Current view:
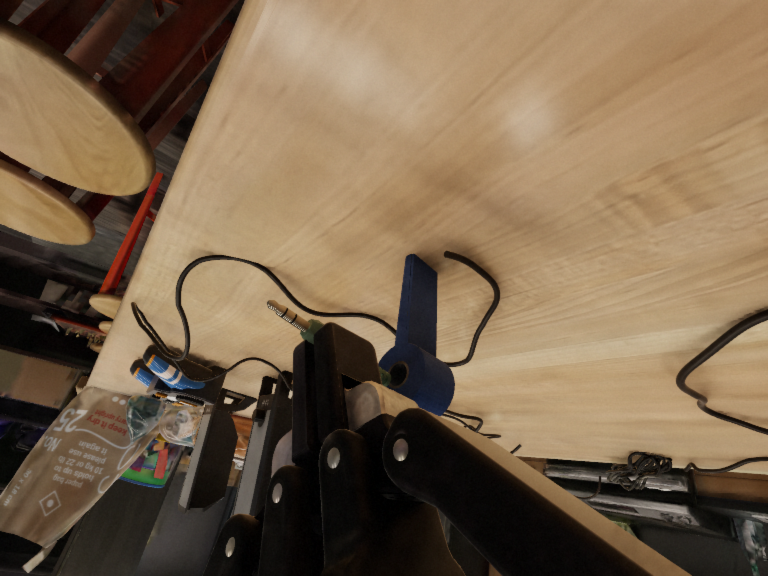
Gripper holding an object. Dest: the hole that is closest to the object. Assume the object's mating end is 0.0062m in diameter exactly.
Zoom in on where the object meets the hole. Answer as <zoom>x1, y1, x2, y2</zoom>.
<zoom>340, 340, 440, 440</zoom>
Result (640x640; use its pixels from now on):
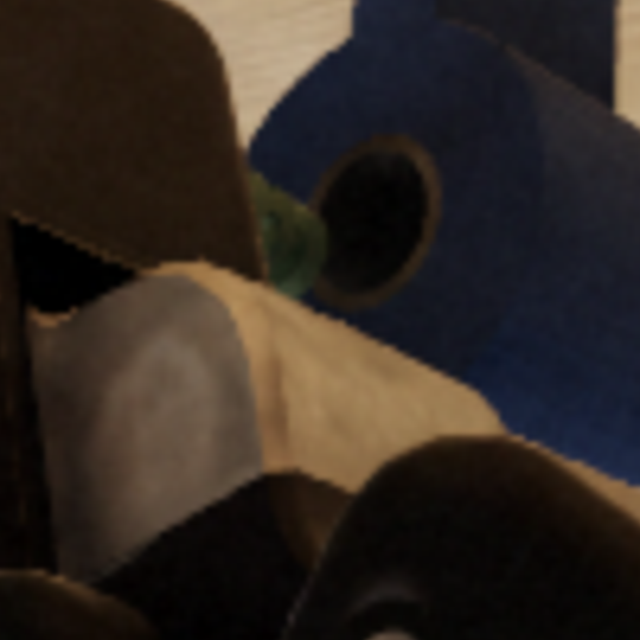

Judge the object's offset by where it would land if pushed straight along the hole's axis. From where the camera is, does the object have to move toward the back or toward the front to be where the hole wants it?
front

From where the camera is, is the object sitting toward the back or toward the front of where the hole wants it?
back

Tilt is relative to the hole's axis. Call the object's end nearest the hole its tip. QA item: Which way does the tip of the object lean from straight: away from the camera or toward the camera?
The tip leans 8.1° toward the camera.

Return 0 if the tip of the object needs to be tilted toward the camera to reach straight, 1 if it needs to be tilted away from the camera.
1
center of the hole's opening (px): [369, 221]
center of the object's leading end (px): [293, 261]
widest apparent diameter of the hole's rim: 151 px
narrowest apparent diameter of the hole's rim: 105 px
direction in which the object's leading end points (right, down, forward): [0.69, 0.57, 0.45]
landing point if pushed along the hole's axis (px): [320, 275]
